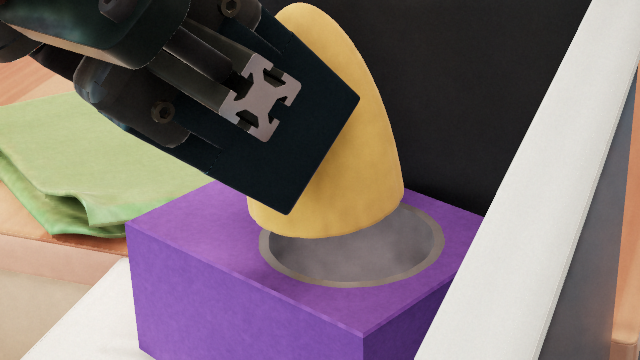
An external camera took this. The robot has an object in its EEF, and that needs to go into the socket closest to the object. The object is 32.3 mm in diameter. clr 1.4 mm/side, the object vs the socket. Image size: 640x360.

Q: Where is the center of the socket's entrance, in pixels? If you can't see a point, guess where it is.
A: (351, 238)

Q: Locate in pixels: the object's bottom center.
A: (326, 198)

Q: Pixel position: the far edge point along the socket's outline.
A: (349, 199)

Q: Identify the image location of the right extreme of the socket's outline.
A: (434, 236)

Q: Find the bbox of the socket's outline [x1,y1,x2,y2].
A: [268, 200, 434, 281]

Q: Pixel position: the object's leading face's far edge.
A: (325, 160)

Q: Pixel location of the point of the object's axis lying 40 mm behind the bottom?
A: (300, 18)

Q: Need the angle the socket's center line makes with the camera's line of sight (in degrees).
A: 61°

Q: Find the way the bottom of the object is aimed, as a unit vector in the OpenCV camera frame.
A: [0.12, 0.87, 0.49]

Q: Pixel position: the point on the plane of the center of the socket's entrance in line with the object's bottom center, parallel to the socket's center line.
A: (327, 241)

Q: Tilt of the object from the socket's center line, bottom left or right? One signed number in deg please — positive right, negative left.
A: 6

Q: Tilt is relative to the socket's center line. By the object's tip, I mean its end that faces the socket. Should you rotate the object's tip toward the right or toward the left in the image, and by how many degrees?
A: Toward the left, 6°

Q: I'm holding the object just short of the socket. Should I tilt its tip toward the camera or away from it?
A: Toward the camera.

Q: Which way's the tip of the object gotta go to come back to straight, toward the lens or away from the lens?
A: Toward

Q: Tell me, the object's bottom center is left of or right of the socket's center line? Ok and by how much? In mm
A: left, 5 mm

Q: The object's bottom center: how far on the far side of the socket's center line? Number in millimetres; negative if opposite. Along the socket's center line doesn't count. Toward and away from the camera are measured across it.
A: -1
